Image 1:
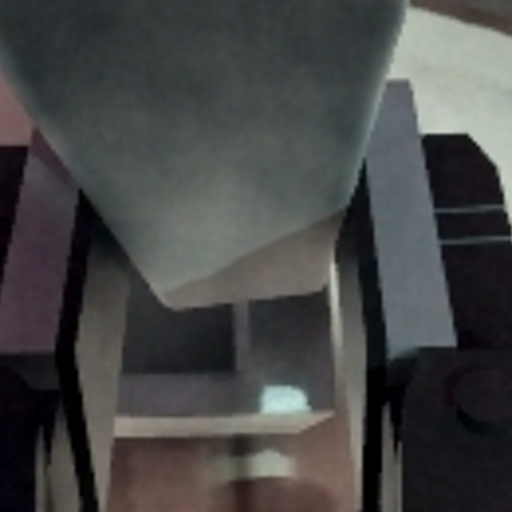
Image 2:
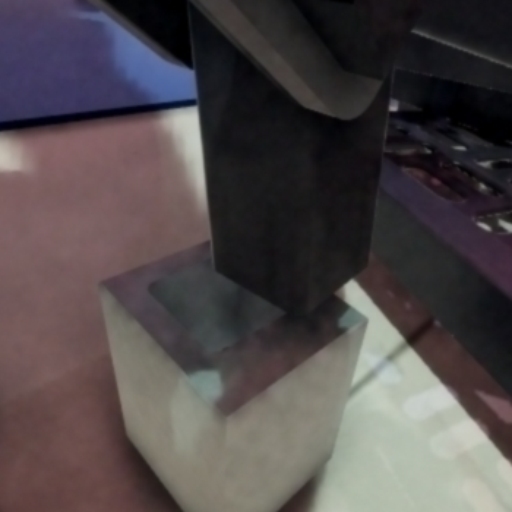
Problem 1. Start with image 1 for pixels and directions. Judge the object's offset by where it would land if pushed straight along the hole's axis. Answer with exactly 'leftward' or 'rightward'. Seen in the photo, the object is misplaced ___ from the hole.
rightward
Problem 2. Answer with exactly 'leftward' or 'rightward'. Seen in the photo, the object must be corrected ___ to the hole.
leftward
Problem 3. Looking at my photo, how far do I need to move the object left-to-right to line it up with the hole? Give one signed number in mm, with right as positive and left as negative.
-9.0 mm
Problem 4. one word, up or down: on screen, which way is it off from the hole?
up
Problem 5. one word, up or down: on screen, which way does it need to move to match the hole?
down
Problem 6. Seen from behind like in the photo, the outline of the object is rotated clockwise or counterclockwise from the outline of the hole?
counterclockwise
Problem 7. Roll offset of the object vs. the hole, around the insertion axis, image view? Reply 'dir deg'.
ccw 5
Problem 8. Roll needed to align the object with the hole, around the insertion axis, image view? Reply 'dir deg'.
cw 5
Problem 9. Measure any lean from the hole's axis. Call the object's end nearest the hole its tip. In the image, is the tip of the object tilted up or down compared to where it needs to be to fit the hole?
up
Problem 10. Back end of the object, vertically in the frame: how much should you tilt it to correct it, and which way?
2°, up
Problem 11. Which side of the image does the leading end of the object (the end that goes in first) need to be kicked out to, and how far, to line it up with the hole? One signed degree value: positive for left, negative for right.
5°
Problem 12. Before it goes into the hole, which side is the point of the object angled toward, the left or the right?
It's angled toward the right.
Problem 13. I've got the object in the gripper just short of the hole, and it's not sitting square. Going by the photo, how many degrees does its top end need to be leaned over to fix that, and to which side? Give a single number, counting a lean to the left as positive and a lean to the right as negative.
-5°
